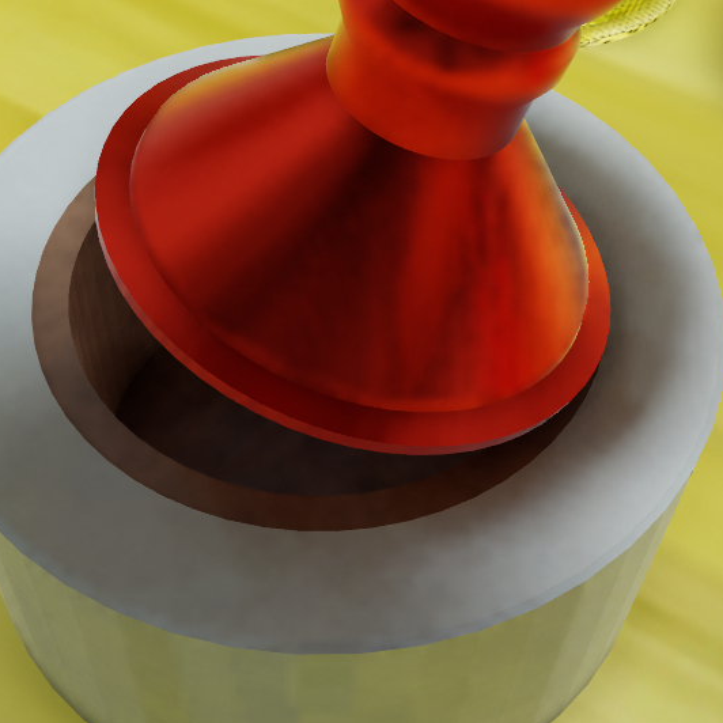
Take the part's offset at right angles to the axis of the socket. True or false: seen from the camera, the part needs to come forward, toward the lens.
False
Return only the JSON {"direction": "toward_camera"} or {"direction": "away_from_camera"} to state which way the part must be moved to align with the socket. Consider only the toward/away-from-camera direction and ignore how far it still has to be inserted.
{"direction": "away_from_camera"}
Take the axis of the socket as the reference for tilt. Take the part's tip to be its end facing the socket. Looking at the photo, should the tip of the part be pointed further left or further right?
It should be pointed further right.
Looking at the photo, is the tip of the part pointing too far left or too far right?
It's pointing too far left.
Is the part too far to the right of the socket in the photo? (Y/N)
Y
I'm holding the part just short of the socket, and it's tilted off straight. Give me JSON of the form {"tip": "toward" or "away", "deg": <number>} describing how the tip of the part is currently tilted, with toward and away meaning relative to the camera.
{"tip": "toward", "deg": 3}
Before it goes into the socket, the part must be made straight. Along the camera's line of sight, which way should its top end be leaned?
Toward the camera
